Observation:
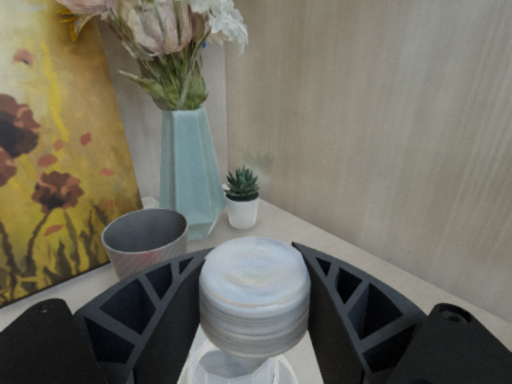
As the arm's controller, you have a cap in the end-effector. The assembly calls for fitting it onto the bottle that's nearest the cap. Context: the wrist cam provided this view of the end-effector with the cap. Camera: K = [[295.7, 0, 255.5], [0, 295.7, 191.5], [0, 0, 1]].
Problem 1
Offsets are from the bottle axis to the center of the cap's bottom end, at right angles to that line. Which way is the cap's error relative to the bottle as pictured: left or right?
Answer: Right
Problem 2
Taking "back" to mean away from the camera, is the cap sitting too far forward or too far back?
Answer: too far forward
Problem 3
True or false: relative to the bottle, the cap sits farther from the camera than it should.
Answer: False
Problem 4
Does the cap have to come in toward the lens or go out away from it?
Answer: out
